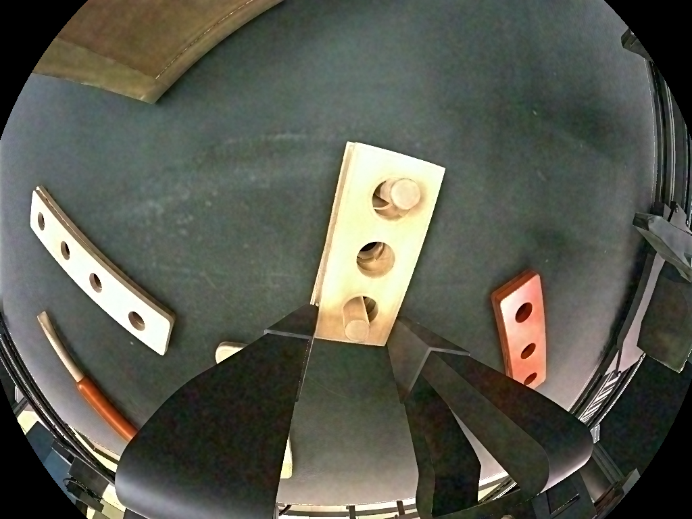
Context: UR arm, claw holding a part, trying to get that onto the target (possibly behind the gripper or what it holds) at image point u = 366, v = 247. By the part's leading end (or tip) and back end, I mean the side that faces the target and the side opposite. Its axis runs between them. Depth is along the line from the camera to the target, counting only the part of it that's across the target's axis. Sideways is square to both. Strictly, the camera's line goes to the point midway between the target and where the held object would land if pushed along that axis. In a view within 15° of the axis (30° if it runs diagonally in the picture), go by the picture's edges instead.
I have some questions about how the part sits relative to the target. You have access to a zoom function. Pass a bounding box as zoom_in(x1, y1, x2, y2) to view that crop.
zoom_in(200, 60, 580, 440)
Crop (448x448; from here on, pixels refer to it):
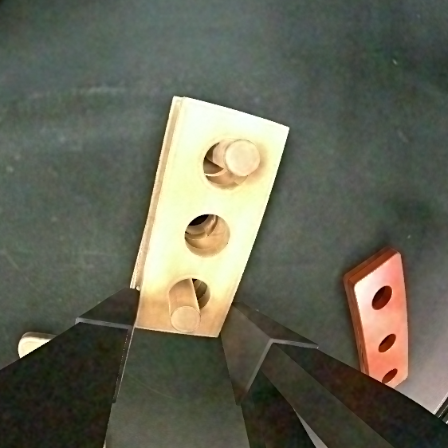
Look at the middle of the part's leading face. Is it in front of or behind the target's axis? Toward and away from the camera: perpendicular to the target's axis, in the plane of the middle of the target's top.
Behind
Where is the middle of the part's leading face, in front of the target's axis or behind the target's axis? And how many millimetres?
2.0 mm behind
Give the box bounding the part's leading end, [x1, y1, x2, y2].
[134, 97, 281, 327]
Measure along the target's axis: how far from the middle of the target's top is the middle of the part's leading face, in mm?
5.0 mm
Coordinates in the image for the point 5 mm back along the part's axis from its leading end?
[205, 238]
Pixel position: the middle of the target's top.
[196, 220]
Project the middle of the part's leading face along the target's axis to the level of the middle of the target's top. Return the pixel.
[199, 225]
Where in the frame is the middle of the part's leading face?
[202, 231]
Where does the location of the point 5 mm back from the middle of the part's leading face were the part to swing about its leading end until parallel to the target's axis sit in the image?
[205, 236]
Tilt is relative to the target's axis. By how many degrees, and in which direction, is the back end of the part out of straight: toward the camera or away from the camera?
4°, away from the camera
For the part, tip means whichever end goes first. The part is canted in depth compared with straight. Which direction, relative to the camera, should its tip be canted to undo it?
Away from the camera
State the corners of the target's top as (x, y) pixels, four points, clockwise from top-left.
[172, 94], [269, 120], [212, 321], [129, 309]
